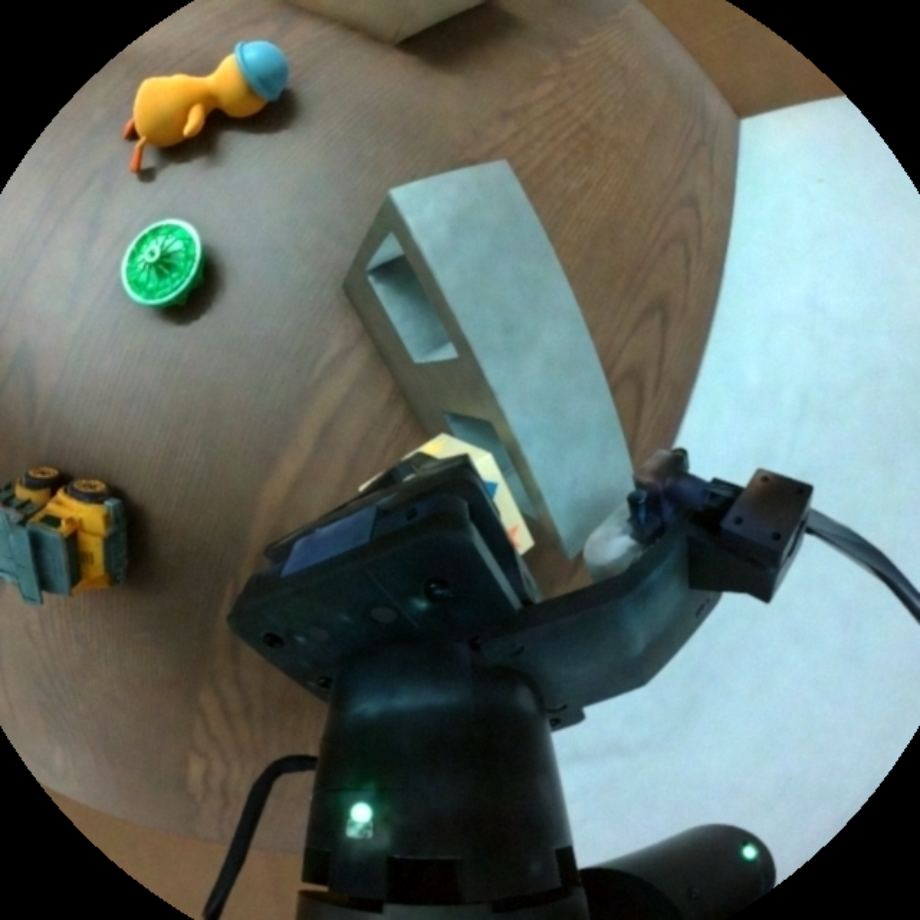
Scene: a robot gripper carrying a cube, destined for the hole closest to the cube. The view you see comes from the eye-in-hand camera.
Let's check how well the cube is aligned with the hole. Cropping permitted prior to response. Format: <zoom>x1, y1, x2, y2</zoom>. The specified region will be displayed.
<zoom>350, 370, 600, 620</zoom>
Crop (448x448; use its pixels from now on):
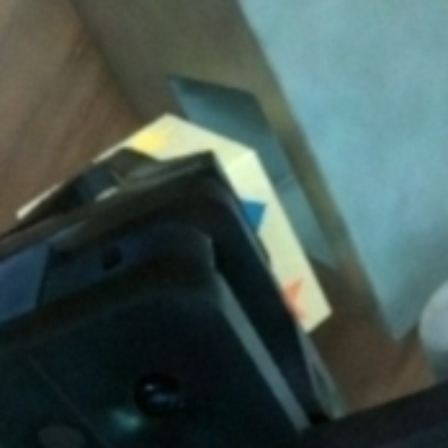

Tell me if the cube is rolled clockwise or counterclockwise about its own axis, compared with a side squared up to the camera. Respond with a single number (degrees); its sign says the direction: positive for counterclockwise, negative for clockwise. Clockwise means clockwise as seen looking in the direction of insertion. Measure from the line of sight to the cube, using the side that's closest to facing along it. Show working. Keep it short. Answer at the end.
Across its leading end, its midline runs from (206, 127) to (282, 276)
Square to the camera, that would run from (191, 130) to (302, 285)
So it's rolled about 30° clockwise
Answer: -30

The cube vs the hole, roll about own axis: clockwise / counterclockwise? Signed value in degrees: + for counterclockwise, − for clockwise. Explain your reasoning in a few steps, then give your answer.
Across its leading end, its midline runs from (206, 127) to (282, 276)
Matched to the hole, that would run from (205, 127) to (283, 277)
So it's rolled about 1° clockwise
Answer: -1

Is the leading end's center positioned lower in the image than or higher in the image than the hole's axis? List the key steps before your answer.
Leading end at (247, 207), hole at (246, 165)
Gap along the axis ≈ 5.5 mm
Pushed straight in, it lands at (263, 195)
Its miss has a component of 33.9 px down in the image
Scale that way ≈ 3.9 px/mm
Offset = 33.9 / 3.9 = 8.7 mm
Answer: lower

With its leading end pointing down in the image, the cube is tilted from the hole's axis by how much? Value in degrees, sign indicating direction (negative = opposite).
1
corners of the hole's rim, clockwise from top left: (163, 72), (254, 91), (340, 272), (241, 216)
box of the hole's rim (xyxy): [163, 72, 340, 272]
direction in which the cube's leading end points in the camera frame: [0.80, -0.55, 0.23]
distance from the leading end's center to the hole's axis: 9.2 mm
